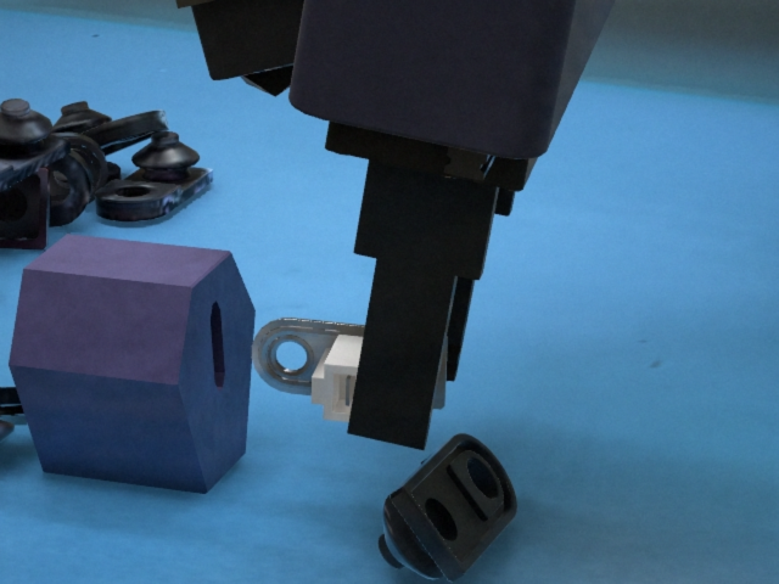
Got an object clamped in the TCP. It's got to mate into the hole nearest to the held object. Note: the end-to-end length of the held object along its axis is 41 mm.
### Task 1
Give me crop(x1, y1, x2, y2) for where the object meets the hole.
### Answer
crop(160, 190, 470, 500)
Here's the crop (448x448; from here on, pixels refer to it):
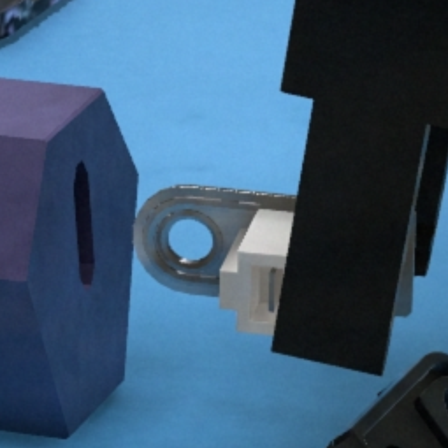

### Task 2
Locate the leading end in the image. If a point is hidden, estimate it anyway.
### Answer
x=133, y=233

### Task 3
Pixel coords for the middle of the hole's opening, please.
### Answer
x=84, y=226

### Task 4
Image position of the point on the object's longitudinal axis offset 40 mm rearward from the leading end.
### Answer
x=407, y=262

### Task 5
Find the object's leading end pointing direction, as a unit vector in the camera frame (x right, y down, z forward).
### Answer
[-0.98, -0.10, 0.16]

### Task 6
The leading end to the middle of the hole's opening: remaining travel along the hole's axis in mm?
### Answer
8 mm

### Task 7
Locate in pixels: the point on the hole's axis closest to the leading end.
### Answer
x=133, y=231

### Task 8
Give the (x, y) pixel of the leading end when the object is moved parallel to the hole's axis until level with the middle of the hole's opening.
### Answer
x=84, y=228

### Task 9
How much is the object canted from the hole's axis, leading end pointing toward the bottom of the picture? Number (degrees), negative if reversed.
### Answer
+1

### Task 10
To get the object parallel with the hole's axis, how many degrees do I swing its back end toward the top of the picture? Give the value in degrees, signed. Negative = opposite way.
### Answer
-1

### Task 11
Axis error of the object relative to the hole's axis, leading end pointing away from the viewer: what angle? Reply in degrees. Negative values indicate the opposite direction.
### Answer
-11
